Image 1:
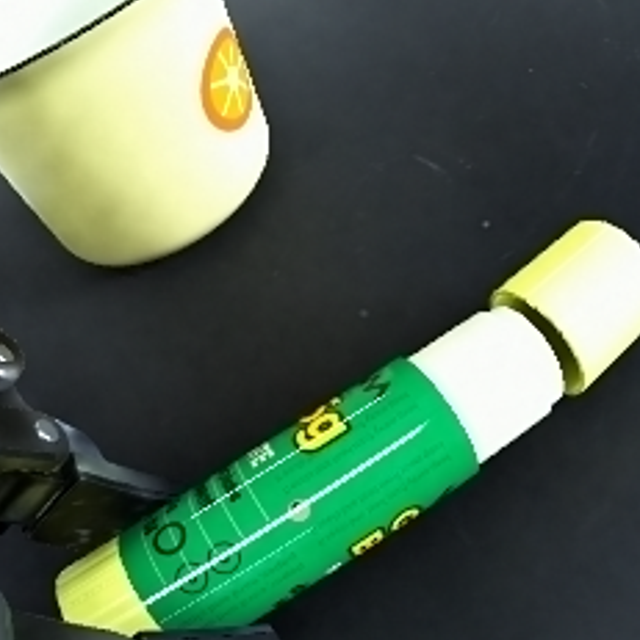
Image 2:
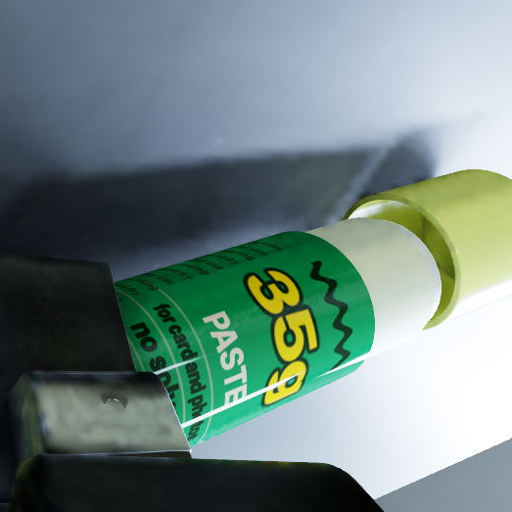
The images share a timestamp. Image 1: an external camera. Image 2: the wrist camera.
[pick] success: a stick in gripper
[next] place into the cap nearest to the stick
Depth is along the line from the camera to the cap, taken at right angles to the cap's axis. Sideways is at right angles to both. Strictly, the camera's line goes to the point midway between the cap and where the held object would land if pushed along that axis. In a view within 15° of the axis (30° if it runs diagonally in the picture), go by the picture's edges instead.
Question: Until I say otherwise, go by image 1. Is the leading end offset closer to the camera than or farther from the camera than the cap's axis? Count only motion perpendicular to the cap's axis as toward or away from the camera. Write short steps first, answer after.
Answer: Image 1: leading end at [527, 353], cap at [535, 344]
Image 2: leading end at [384, 275], cap at [393, 262]
Let g be the gap along the axis, d the offset away from image 1's camera, and s the offset downward in image 1
s ≈ 0.3 mm
In image 1 it looks 2.6 mm out along the axis: 0.92 g + 0.39 d = 2.6
In image 2 it looks 1.9 mm across the axis (down is positive): -1.0 d + 0.07 s = 1.9
Solving: g = 3.6 mm, d = -1.9 mm
Final answer: Closer
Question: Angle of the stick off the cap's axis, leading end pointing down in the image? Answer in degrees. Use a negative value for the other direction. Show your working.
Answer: Leading end at [527, 353]
50 mm back along its center line: [337, 481]
If it were straight, that would be at [353, 502]
The difference has a component of 25.5 px up in the image
At about 4.86 px/mm, that's 25.5 / 4.86 = 5.2 mm
Its tail end leans asin(5.2 / 50) = 6° that way, so its leading end points down in the image
Final answer: 6
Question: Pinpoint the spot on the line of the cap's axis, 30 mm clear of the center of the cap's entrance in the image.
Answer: [437, 429]
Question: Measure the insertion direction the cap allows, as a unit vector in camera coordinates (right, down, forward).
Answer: [0.76, -0.61, 0.21]
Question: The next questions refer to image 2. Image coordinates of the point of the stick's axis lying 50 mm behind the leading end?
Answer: [212, 339]
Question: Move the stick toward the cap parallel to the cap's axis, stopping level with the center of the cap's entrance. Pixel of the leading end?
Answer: [396, 271]
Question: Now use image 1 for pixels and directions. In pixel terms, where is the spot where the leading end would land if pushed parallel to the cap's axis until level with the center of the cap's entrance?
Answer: [538, 343]
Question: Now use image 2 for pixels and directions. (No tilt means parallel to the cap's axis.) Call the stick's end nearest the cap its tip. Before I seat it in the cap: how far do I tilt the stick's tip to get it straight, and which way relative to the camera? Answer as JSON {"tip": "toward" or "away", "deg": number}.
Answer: {"tip": "toward", "deg": 6}
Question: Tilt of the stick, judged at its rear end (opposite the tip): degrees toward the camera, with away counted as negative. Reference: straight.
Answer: 6°
